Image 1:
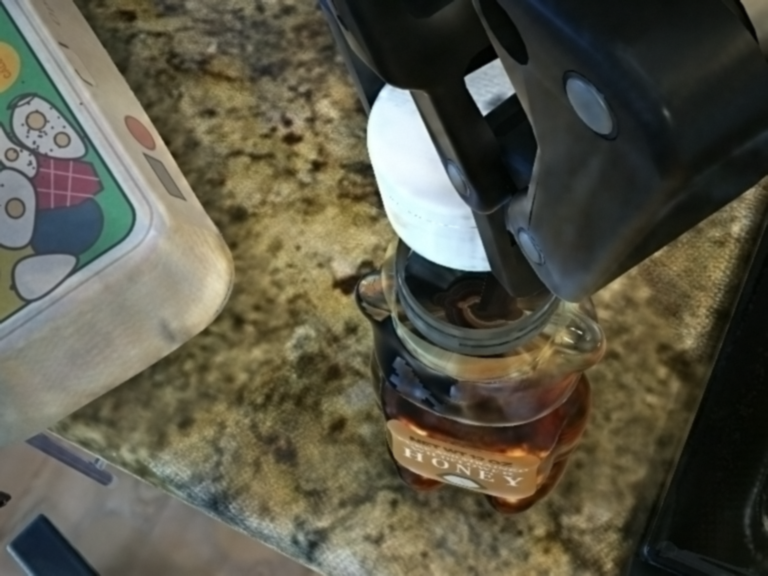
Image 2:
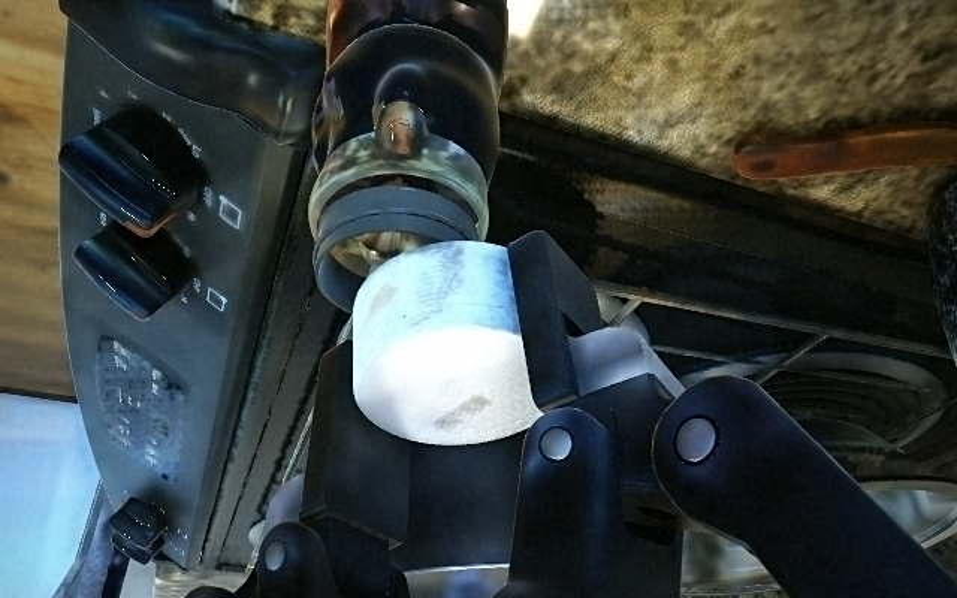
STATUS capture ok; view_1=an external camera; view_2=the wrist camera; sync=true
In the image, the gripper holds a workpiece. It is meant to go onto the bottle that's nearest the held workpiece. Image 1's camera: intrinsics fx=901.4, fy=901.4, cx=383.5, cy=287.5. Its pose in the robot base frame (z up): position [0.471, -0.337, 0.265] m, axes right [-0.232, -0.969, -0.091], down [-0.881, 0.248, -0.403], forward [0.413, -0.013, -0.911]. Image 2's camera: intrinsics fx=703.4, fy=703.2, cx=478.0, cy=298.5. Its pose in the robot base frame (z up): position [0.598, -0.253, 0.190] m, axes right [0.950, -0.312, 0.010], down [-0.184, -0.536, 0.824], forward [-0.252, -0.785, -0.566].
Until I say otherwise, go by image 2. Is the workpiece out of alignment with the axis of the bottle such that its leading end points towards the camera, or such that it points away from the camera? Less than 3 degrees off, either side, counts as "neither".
away
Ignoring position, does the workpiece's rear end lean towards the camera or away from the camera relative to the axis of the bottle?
towards
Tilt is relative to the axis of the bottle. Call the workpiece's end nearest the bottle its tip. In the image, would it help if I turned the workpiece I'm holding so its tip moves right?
Yes
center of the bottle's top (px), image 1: (480, 254)
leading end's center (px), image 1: (486, 179)
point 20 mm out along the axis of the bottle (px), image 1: (480, 205)
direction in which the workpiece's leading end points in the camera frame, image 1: [0.20, 0.46, 0.86]
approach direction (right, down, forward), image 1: [0.09, 0.40, 0.91]
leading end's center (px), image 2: (456, 313)
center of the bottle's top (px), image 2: (396, 281)
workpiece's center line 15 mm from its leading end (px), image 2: (461, 374)
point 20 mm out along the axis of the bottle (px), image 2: (390, 366)
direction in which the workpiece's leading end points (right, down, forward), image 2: [-0.08, -0.75, 0.66]
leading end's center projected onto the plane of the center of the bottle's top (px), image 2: (456, 282)
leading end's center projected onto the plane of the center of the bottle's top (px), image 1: (486, 199)
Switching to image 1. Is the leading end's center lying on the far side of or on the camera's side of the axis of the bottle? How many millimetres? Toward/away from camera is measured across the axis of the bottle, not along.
far side, 12.5 mm
